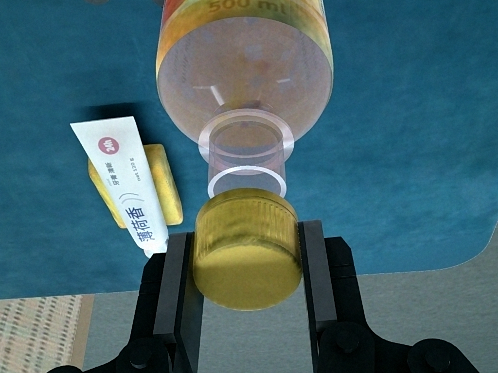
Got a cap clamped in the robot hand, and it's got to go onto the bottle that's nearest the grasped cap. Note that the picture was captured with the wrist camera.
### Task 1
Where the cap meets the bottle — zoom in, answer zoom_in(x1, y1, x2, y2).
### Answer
zoom_in(150, 90, 390, 330)
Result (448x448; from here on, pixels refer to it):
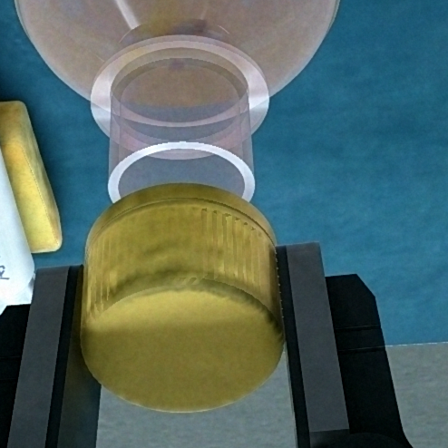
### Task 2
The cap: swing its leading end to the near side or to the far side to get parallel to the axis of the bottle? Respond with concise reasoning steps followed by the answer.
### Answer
If it were straight, the cap would be seen about 57° from end-on
It's seen about 44° from end-on
Its tail end leans 57 - 44 = 13° to the near side, so its leading end points to the far side
Answer: near side
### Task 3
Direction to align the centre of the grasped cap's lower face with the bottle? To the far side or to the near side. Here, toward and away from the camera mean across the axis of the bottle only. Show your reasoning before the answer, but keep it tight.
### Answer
Leading end at (181, 255), bottle at (181, 188)
Gap along the axis ≈ 16.7 mm
Pushed straight on, it lands at (180, 172)
Its miss has a component of 16.0 px to the near side
Scale that way ≈ 3.55 px/mm
Offset = 16.0 / 3.55 = 4.5 mm
Answer: far side
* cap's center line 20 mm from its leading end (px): (182, 351)
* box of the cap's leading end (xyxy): [85, 182, 277, 321]
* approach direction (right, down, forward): [-0.01, -0.80, 0.60]
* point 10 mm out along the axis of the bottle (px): (181, 236)
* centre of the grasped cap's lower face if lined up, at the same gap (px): (181, 271)
